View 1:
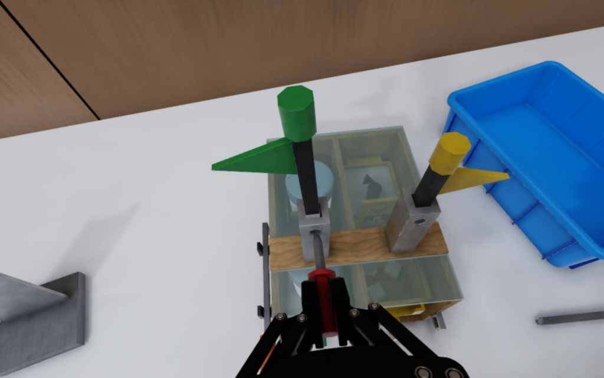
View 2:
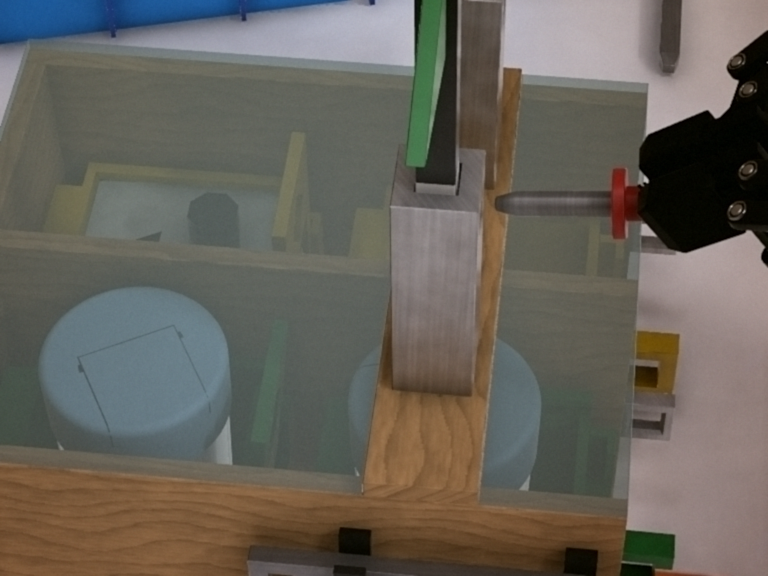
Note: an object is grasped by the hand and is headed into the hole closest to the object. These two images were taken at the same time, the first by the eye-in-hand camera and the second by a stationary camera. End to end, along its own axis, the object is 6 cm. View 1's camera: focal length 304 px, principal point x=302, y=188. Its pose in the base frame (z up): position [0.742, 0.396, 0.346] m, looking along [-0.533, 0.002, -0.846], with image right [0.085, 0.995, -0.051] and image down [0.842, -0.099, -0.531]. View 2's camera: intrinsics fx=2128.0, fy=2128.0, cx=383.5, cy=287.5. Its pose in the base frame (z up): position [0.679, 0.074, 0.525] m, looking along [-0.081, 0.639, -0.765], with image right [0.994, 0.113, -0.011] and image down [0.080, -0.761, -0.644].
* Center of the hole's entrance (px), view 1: x=315, y=232
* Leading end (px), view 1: x=316, y=234
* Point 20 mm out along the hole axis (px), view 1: x=318, y=262
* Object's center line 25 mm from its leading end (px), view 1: x=320, y=271
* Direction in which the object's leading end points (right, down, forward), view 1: [-0.08, -0.77, 0.63]
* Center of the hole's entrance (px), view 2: x=480, y=216
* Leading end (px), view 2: x=495, y=203
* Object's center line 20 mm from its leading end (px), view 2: x=582, y=203
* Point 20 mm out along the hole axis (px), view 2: x=567, y=223
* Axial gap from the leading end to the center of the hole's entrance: 3 mm
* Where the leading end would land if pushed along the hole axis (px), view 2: x=481, y=202
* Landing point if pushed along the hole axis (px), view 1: x=315, y=229
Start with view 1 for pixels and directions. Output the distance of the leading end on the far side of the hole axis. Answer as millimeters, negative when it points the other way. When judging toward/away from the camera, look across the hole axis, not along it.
-4
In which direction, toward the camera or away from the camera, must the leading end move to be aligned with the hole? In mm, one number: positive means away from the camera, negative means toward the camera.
4
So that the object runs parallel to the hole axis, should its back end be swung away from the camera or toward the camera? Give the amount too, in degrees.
7 degrees away
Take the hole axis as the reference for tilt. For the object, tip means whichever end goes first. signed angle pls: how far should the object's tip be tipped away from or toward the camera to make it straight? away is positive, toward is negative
-7°
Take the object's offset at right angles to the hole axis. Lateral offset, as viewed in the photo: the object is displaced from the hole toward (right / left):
Right
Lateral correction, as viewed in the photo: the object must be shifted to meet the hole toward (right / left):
Left
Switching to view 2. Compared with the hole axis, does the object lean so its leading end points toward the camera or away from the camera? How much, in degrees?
5 degrees away
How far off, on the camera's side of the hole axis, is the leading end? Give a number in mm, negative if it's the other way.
3
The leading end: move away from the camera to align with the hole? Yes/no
Yes
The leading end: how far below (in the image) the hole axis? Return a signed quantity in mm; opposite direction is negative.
-3
